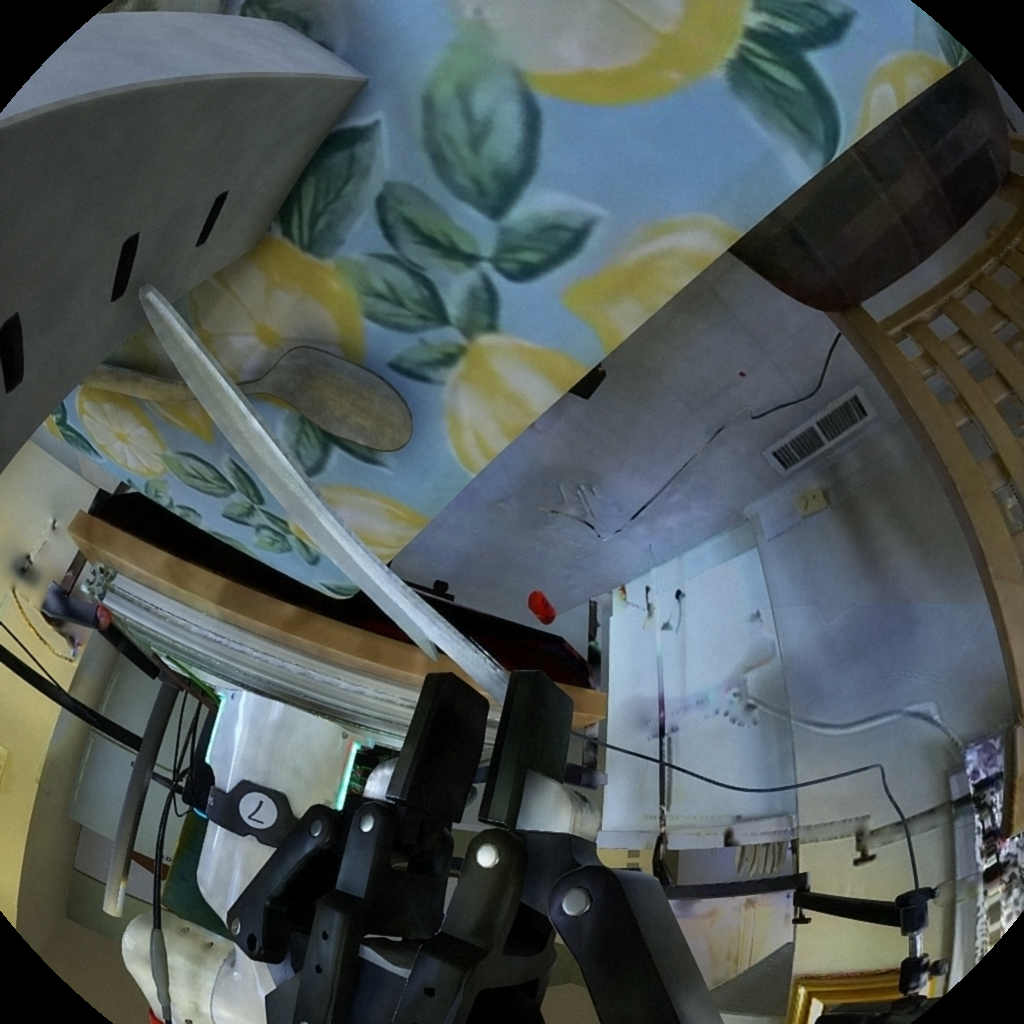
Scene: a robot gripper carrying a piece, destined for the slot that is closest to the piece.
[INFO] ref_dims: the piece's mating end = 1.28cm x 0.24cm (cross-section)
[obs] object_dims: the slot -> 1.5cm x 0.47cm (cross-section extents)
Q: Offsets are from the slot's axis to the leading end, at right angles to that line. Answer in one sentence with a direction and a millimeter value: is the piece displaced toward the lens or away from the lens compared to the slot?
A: It is displaced 7.0 mm away from the lens.
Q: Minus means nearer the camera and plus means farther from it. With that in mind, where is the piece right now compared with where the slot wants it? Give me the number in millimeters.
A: +7.0 mm
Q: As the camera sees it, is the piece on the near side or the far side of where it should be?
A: the far side
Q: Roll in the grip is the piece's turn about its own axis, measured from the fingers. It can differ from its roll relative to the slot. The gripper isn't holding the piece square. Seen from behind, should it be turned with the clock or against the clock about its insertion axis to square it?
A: It should be turned with the clock.
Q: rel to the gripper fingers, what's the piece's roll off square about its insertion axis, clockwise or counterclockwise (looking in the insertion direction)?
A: counterclockwise
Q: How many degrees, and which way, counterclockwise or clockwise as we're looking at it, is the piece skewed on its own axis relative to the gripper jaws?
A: 9 degrees counterclockwise
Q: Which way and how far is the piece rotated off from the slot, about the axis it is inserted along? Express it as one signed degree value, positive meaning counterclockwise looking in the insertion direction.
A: +8°
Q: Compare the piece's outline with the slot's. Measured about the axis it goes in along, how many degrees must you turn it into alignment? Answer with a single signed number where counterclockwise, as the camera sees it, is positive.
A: -8 degrees
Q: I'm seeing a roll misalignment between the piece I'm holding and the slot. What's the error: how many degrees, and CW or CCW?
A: 8° CCW
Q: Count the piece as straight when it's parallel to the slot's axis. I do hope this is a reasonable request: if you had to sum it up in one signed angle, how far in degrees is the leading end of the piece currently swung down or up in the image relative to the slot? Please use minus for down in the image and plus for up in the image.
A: +14°
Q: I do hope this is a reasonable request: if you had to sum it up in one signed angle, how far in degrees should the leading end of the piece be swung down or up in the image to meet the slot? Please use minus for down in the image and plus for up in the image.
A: -14°
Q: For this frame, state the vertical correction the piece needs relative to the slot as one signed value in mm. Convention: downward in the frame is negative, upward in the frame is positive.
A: +1.0 mm
